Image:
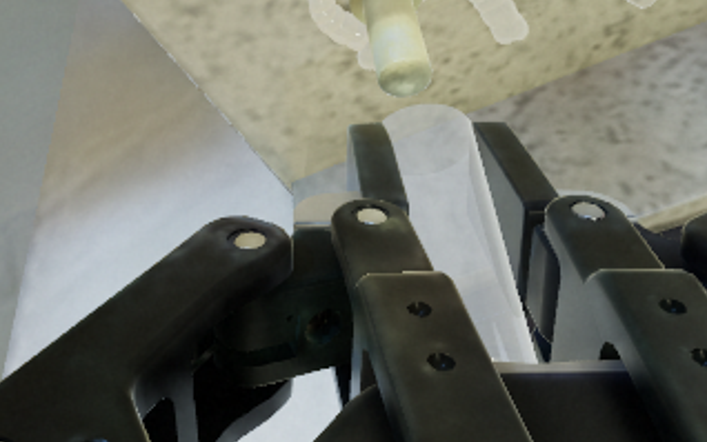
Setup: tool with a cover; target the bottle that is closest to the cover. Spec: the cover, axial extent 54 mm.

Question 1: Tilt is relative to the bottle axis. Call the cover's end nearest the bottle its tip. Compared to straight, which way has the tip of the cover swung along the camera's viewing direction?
Away from the camera

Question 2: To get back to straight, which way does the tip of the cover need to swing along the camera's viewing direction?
Toward the camera

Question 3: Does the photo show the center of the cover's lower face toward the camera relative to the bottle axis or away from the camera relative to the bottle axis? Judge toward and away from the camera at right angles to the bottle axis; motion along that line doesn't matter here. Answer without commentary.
away

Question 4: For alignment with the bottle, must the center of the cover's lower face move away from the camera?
no
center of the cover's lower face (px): (422, 140)
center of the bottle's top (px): (405, 80)
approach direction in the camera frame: [-0.05, -0.66, 0.75]
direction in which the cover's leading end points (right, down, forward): [-0.02, -0.63, 0.78]
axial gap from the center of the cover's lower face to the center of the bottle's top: 0.0159 m
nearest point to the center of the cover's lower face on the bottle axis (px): (418, 133)
